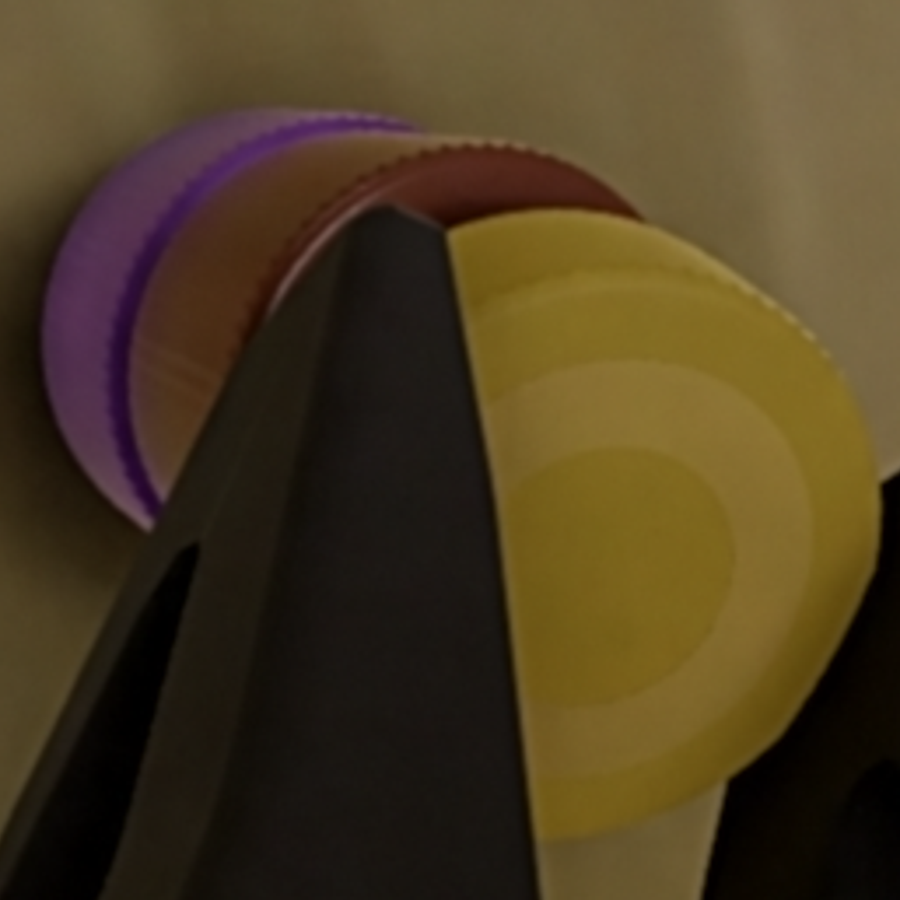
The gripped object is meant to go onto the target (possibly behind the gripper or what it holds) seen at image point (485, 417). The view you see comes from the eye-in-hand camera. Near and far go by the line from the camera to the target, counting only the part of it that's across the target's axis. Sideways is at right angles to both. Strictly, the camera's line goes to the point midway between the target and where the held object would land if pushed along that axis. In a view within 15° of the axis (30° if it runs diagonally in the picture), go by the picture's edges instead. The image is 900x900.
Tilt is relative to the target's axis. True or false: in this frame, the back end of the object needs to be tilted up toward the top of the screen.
True

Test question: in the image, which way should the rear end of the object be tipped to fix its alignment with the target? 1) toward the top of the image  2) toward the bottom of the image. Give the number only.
1

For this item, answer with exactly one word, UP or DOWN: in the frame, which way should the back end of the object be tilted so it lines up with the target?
UP

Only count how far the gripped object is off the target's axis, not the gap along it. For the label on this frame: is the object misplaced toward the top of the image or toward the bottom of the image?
Bottom

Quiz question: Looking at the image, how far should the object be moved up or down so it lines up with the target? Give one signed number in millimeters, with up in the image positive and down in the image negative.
+3 mm

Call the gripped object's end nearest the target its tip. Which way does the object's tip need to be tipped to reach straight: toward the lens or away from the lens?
Toward the lens, by 8°.
